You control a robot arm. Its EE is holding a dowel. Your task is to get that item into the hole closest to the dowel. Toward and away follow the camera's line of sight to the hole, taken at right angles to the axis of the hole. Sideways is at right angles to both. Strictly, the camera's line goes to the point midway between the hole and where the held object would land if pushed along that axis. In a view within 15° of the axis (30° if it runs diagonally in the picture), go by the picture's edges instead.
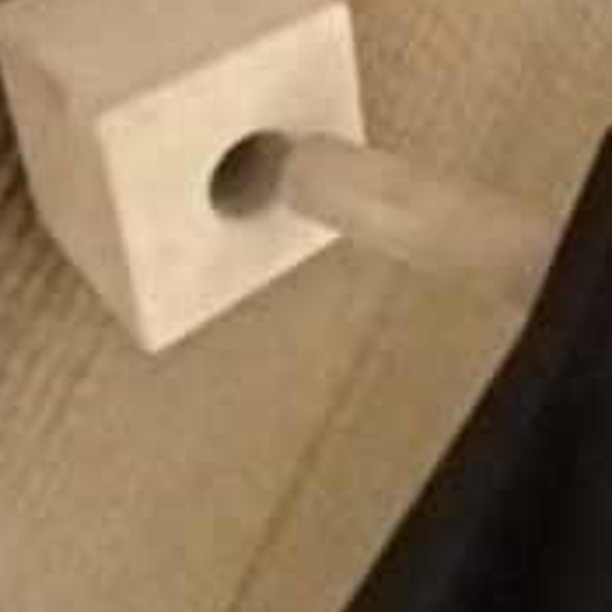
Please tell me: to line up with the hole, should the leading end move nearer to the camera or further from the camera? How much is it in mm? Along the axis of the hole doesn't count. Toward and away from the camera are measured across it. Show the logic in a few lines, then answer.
Leading end at (310, 172), hole at (255, 177)
Gap along the axis ≈ 1.4 mm
Pushed straight in, it lands at (302, 166)
Its miss has a component of 28.4 px further from the camera
Scale that way ≈ 6.52 px/mm
Offset = 28.4 / 6.52 = 4.4 mm
=> Nearer, 4.4 mm
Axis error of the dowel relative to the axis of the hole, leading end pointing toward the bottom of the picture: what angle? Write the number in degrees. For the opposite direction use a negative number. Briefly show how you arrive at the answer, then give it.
Leading end at (310, 172)
20 mm back along its center line: (450, 227)
If it were straight, that would be at (428, 271)
The difference has a component of 48.5 px toward the top of the picture
At about 10.89 px/mm, that's 48.5 / 10.89 = 4.5 mm
Its tail end leans asin(4.5 / 20) = 13° that way, so its leading end points toward the bottom of the picture
=> +13
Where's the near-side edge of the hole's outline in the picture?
(228, 154)
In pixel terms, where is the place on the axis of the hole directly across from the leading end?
(262, 184)
